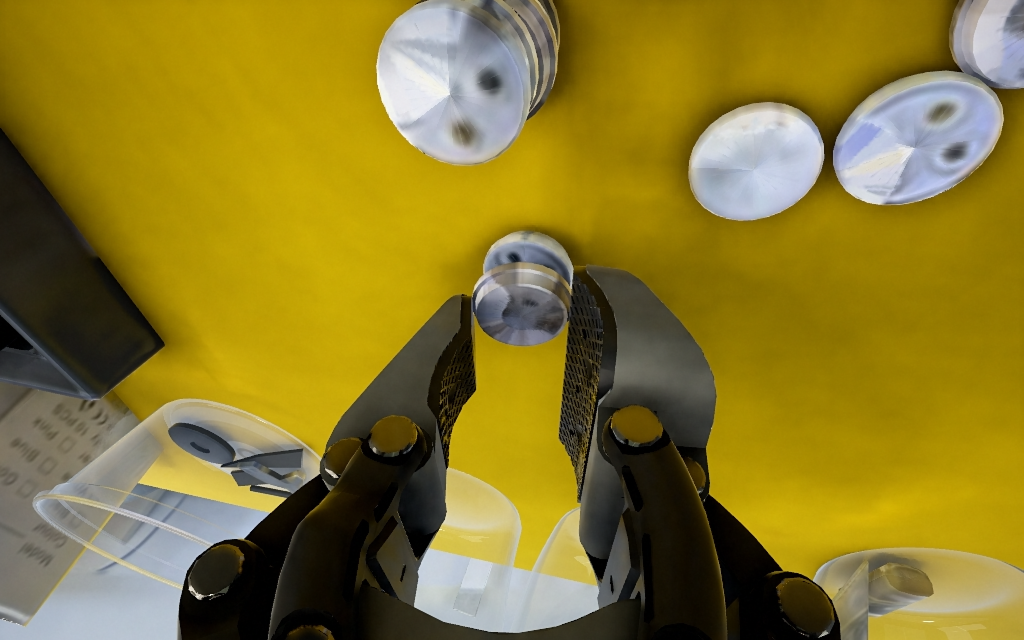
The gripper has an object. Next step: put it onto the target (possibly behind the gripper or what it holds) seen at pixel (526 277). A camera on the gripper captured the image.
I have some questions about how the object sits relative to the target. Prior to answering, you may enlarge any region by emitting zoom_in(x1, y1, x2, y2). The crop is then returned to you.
zoom_in(440, 200, 630, 390)
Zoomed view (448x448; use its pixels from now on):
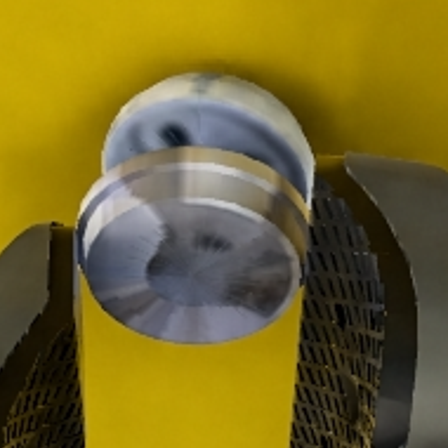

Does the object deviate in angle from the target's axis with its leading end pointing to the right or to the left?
Left

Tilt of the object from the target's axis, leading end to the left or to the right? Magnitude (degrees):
Left, 11°

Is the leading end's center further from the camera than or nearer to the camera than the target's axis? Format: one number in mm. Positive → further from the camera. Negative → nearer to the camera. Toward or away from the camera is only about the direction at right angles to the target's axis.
-4.1
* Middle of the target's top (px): (204, 183)
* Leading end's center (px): (194, 232)
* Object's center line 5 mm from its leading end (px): (192, 265)
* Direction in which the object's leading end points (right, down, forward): [0.05, -0.74, 0.68]
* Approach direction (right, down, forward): [0.23, -0.69, 0.68]
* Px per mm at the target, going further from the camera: 6.2
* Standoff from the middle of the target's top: 12.7 mm
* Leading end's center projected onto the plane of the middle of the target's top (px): (218, 160)
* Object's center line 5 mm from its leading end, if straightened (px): (184, 263)
